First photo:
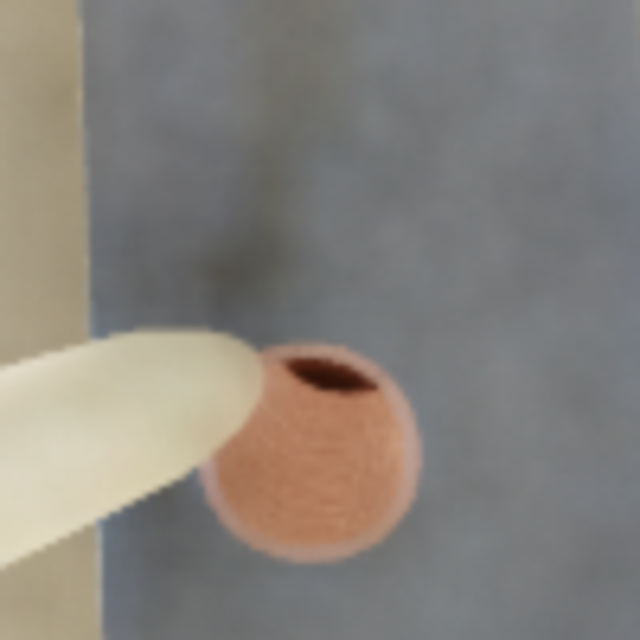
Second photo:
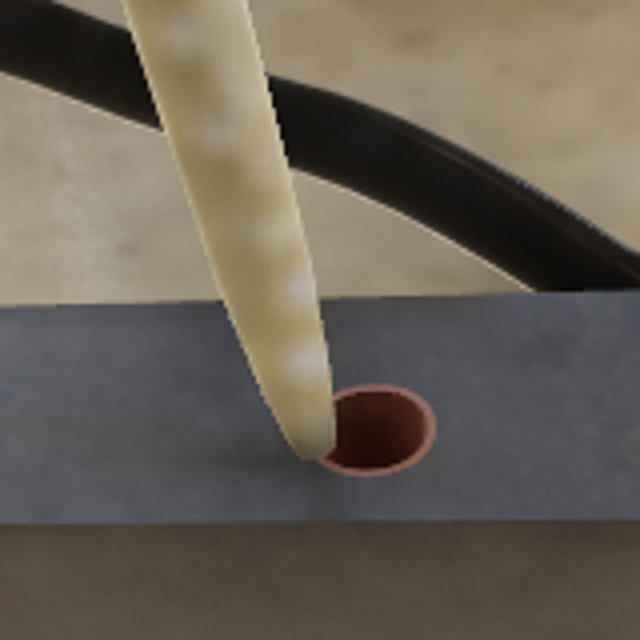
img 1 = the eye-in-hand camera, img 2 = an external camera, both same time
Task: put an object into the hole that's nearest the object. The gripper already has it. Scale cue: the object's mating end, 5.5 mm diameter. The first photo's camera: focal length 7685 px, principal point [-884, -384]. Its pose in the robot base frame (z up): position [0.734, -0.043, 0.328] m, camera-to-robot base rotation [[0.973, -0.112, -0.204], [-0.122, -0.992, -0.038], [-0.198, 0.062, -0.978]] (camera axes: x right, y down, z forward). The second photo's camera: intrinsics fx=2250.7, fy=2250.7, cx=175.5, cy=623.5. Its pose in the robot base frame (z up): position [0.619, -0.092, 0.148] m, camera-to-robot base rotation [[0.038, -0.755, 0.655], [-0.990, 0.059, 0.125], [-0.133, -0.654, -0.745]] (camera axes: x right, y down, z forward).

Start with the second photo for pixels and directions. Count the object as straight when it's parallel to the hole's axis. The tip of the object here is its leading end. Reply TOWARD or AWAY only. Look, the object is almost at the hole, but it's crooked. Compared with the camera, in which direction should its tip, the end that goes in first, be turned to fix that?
TOWARD
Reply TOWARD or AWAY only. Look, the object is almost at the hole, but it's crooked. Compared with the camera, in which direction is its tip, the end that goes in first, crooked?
AWAY
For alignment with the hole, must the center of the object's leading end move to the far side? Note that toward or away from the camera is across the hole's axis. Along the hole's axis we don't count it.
Yes
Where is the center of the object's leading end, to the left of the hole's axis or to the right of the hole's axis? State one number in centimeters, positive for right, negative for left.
-0.33
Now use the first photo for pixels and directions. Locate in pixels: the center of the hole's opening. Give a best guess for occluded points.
[308, 452]
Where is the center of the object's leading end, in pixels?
[231, 374]
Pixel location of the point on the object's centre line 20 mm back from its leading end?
[114, 418]
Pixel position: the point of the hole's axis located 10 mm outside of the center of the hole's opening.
[294, 501]
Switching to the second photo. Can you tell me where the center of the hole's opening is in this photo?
[370, 429]
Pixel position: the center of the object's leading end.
[316, 449]
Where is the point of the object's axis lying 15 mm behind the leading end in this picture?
[265, 279]
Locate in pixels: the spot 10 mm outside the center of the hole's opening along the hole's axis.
[358, 302]
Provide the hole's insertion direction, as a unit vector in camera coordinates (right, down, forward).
[0.13, 0.65, 0.75]
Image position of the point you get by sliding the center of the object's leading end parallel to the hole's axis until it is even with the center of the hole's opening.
[317, 460]
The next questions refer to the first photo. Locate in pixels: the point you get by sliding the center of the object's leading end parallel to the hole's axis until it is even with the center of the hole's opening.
[233, 370]
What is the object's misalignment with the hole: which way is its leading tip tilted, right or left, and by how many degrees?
Right, 8 degrees
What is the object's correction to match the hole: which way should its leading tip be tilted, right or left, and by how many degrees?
Left, 8 degrees
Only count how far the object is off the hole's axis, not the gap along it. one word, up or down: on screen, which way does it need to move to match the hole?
down
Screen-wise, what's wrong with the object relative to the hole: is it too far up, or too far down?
It's too far up on the screen.
